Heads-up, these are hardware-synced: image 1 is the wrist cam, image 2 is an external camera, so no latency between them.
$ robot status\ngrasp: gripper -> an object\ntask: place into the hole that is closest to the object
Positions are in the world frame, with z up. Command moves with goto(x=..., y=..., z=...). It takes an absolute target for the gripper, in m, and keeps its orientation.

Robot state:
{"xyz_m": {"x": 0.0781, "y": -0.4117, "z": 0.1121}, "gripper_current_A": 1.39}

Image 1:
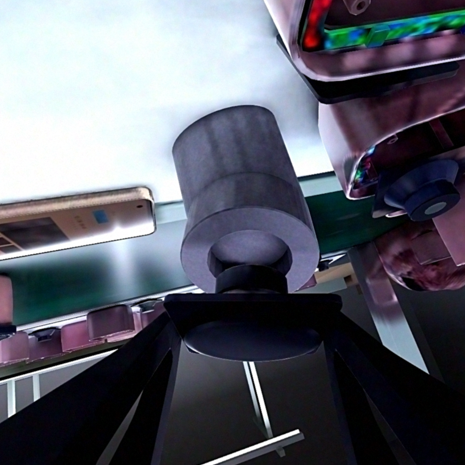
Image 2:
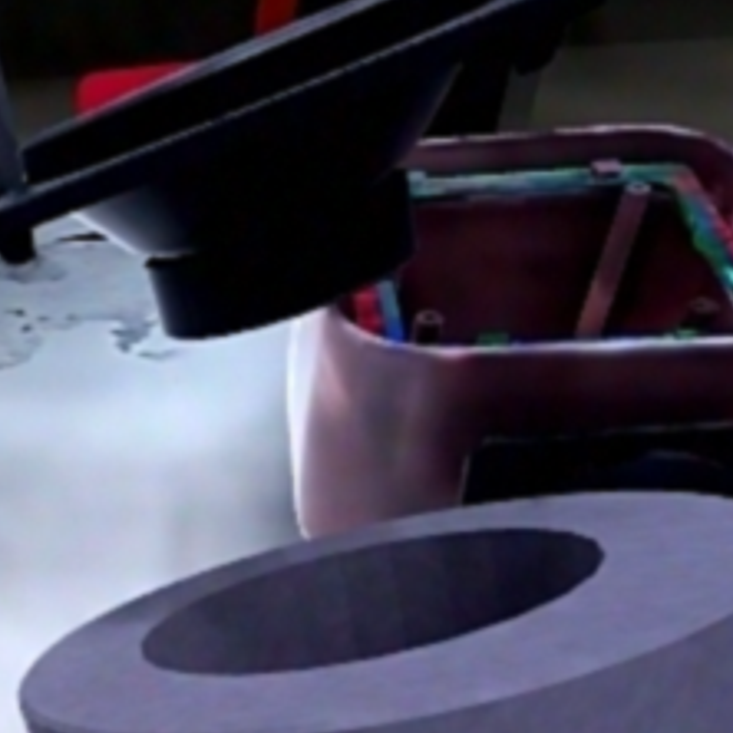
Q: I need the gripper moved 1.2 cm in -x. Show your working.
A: Now at {"x": 0.0781, "y": -0.4117, "z": 0.1121}
Move by {"x": -0.0120, "y": 0.0000, "z": 0.0000}
x: 0.0781 - 0.0120 = 0.0661
y: -0.4117 + 0.0000 = -0.4117
z: 0.1121 + 0.0000 = 0.1121
=> goto(x=0.0661, y=-0.4117, z=0.1121)
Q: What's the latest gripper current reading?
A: 1.39 A
